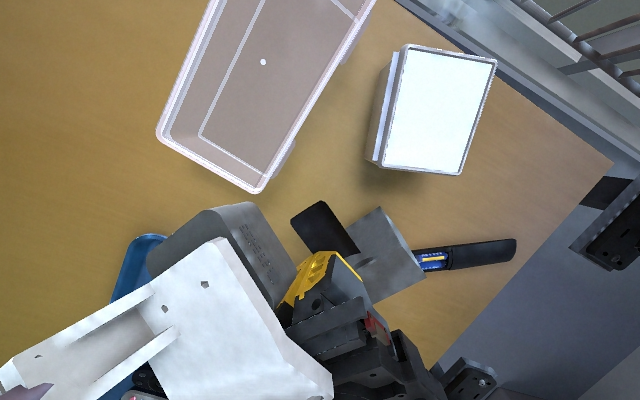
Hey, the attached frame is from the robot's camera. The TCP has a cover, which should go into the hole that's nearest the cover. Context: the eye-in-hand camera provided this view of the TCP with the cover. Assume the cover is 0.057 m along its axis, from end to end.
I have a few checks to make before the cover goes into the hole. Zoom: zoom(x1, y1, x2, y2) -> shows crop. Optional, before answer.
zoom(280, 180, 410, 310)
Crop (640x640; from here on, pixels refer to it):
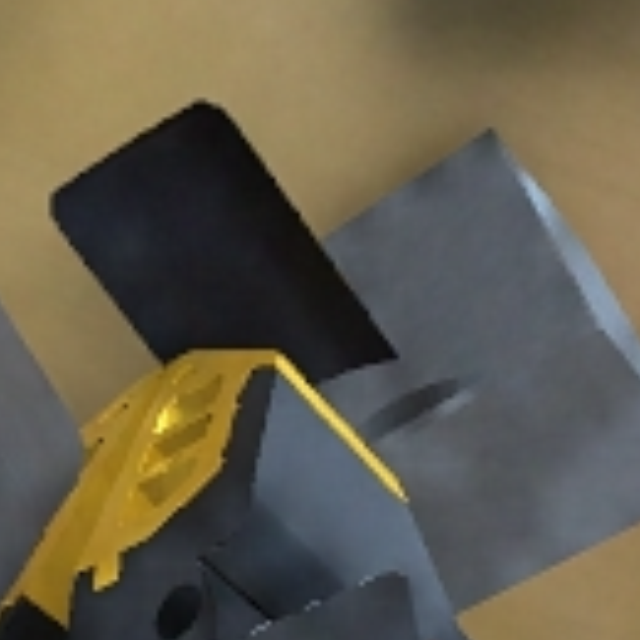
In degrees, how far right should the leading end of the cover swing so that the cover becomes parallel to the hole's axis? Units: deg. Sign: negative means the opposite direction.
+6
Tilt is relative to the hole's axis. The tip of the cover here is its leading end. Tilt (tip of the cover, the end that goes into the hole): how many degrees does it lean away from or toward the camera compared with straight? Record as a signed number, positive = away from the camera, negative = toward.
-5°
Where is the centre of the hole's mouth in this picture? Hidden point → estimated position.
(394, 415)
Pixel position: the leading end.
(310, 395)
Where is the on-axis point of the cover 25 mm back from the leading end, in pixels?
(231, 288)
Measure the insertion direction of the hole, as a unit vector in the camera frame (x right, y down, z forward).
[0.64, 0.72, 0.28]
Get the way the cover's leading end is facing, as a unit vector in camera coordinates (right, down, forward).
[0.57, 0.80, 0.18]
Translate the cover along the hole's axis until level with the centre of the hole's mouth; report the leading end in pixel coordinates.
(359, 447)
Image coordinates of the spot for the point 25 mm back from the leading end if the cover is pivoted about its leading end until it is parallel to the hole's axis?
(222, 303)
